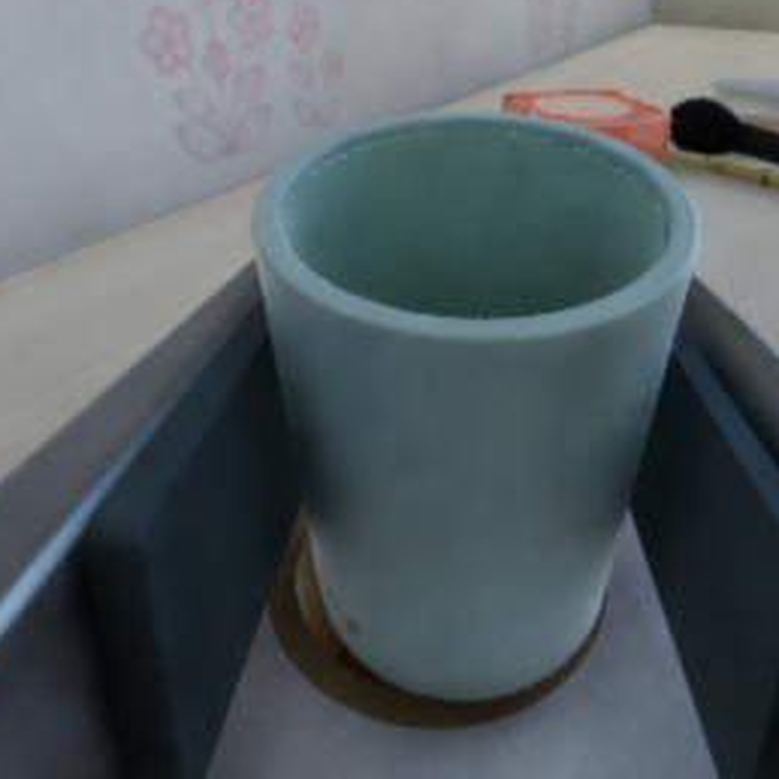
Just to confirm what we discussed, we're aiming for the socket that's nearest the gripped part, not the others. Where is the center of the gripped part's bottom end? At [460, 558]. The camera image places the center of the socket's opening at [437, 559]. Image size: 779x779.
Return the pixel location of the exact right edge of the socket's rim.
[576, 561]
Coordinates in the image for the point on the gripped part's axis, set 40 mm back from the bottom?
[470, 279]
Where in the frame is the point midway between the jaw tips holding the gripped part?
[466, 356]
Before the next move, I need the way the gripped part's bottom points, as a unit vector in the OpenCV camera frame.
[-0.01, 0.79, 0.61]
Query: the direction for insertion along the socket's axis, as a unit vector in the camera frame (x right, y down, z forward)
[-0.01, 0.88, 0.47]
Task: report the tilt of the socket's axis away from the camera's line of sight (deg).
41.0°
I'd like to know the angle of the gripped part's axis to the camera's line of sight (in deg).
31.8°
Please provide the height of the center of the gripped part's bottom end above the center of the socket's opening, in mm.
3 mm
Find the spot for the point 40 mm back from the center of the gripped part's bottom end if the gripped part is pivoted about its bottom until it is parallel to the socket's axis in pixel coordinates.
[469, 241]
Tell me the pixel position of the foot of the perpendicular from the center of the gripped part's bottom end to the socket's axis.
[437, 544]
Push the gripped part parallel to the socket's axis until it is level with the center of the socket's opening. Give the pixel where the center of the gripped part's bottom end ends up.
[460, 573]
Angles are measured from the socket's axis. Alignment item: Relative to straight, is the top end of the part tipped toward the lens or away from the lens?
The top end is tipped 9.3° toward the lens.
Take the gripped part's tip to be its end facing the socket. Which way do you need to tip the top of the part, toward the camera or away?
away
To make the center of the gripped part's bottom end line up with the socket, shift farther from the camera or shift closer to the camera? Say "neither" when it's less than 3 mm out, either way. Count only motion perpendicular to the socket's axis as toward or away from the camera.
neither
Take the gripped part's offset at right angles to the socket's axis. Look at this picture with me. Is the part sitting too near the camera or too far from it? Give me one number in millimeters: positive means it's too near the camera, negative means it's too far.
+2 mm
